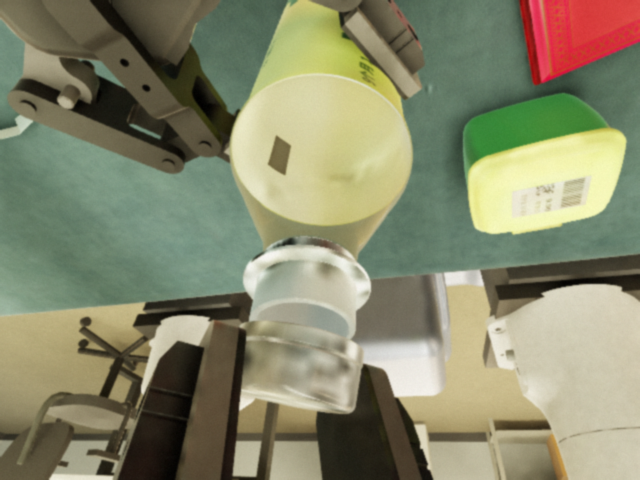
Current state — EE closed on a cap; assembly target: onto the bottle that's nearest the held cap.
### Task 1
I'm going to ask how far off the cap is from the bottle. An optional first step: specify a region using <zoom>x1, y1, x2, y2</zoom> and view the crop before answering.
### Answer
<zoom>210, 230, 400, 420</zoom>
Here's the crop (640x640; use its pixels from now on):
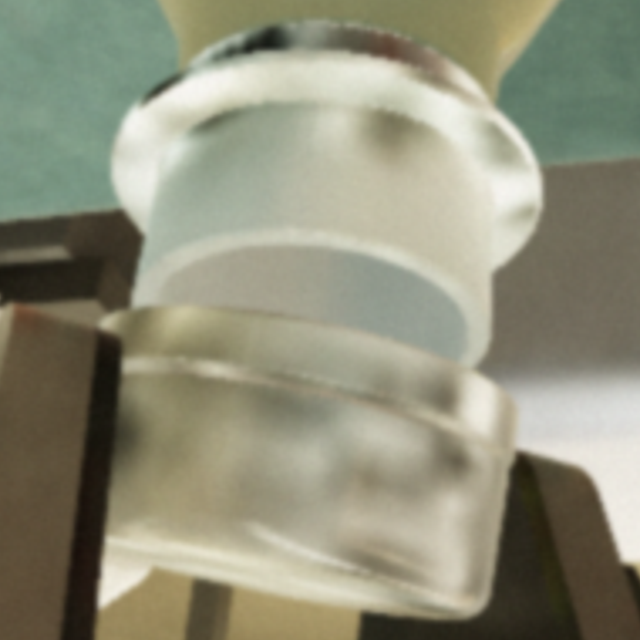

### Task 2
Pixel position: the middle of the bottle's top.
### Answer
(310,331)

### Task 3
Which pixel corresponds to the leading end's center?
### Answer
(306,375)

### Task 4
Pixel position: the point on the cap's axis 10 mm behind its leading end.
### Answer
(273,536)

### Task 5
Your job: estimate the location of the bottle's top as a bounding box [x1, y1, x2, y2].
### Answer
[131, 236, 491, 408]

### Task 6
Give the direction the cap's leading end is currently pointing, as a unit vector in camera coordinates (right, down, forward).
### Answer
[0.18, -0.86, 0.48]

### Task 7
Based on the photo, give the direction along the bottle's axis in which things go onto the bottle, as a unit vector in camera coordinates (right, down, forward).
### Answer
[0.06, -0.76, 0.65]

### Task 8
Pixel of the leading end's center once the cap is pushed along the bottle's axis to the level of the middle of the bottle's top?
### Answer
(312,319)

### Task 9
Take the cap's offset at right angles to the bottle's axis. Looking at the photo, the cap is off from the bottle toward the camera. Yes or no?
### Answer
Yes

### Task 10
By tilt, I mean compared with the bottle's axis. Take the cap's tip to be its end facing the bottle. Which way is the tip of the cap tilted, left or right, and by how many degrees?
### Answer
Right, 6 degrees

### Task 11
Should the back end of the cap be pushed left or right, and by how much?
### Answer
Right, 6°

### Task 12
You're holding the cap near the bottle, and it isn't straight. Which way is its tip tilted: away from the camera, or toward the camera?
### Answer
toward

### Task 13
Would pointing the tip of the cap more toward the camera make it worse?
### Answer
Yes
